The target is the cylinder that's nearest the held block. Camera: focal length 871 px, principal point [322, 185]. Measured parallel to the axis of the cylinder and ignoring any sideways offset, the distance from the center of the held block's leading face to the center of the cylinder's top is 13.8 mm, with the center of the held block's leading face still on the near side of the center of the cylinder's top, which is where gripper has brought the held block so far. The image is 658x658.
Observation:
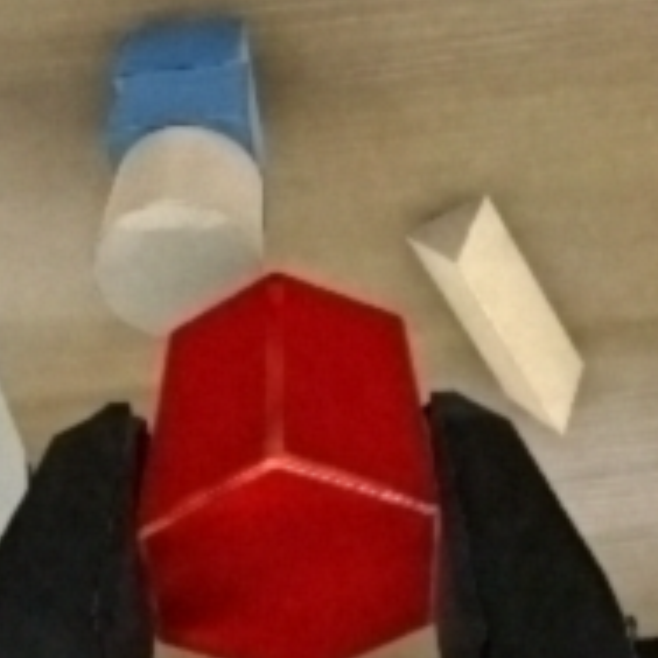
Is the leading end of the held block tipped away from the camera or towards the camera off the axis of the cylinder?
away

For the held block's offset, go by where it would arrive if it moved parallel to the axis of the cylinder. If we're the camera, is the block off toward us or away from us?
away from us

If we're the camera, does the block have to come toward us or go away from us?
toward us

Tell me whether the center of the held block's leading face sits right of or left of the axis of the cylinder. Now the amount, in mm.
right, 20 mm
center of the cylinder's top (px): [176, 274]
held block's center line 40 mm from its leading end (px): [290, 582]
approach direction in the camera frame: [-0.04, -0.50, 0.86]
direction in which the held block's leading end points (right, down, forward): [-0.04, -0.46, 0.89]
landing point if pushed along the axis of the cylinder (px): [288, 321]
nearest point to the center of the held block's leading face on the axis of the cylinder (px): [167, 325]
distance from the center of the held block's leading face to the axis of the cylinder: 22 mm
